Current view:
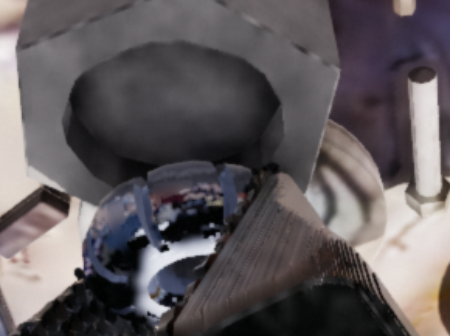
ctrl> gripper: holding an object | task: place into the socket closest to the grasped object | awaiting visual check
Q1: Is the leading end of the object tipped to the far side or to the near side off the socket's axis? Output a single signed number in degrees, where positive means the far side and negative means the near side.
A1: -3
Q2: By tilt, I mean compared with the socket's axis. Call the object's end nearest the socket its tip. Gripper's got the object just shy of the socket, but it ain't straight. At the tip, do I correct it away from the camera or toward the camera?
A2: Away
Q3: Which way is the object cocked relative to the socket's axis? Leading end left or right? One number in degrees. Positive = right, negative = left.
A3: -10
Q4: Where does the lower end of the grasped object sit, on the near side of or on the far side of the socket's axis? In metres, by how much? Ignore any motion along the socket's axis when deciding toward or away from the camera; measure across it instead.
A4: 0.0189 m to the far side
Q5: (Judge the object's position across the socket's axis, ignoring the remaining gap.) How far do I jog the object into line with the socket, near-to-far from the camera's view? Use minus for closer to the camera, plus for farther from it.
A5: -18.9 mm
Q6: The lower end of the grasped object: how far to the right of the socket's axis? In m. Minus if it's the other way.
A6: +0.0020
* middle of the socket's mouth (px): (174, 128)
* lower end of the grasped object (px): (182, 215)
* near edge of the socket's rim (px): (175, 40)
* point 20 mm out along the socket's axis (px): (171, 212)
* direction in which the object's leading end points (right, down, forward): [-0.18, -0.72, 0.67]
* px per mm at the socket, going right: 5.4
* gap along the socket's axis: 0.0051 m
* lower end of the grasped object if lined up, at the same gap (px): (173, 148)
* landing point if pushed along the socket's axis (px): (183, 195)
